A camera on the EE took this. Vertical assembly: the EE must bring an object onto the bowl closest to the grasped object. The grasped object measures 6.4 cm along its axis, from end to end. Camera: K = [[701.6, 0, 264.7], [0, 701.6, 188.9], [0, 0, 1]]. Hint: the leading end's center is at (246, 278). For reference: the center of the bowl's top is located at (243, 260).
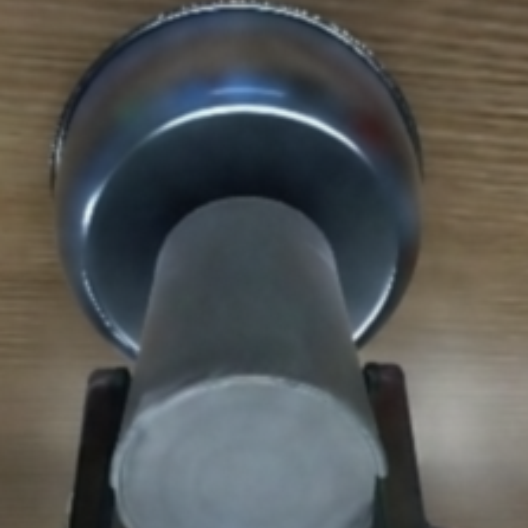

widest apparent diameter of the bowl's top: 327 px
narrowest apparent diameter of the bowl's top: 287 px
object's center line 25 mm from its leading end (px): (247, 340)
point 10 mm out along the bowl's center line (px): (244, 279)
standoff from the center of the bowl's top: 15.2 mm
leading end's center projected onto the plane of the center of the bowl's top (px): (244, 248)

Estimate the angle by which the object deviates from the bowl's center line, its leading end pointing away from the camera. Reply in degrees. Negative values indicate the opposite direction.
0

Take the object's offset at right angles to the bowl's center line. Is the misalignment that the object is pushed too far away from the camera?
No

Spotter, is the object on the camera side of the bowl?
Yes
